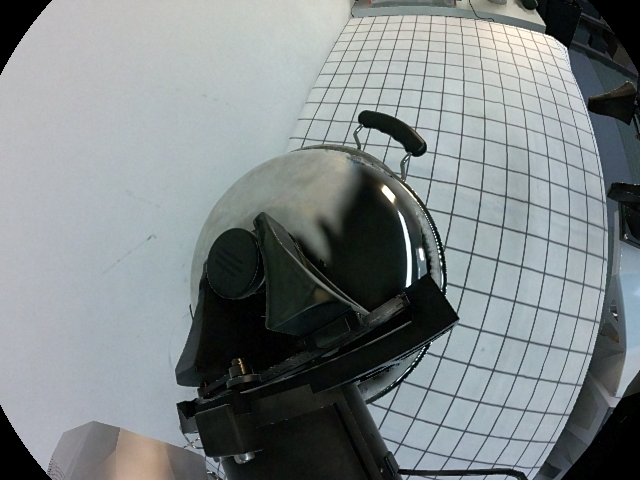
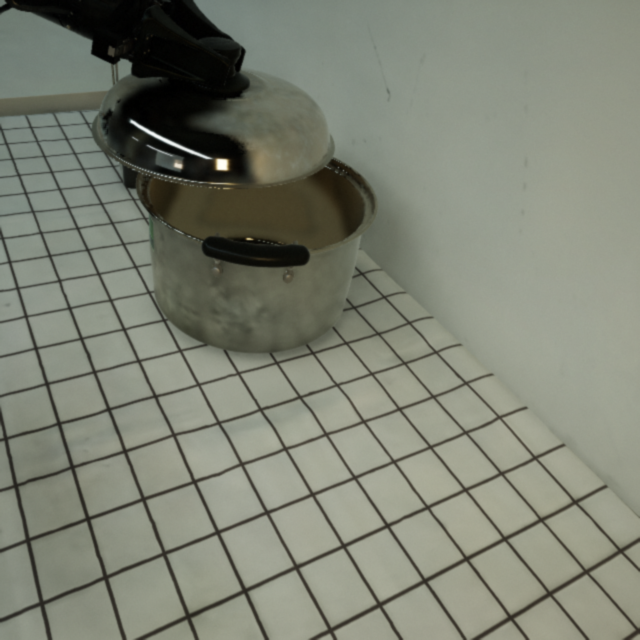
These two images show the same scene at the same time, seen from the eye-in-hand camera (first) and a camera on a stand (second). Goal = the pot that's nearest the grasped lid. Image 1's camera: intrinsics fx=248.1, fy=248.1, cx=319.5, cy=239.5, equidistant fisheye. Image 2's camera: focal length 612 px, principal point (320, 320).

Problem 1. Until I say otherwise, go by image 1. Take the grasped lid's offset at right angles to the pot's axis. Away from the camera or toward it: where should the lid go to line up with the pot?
Away from it
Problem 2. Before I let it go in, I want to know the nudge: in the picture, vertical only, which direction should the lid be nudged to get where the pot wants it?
Up
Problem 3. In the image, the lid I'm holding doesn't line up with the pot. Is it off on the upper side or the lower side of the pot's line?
lower
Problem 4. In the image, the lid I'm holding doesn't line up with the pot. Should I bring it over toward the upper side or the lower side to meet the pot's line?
upper
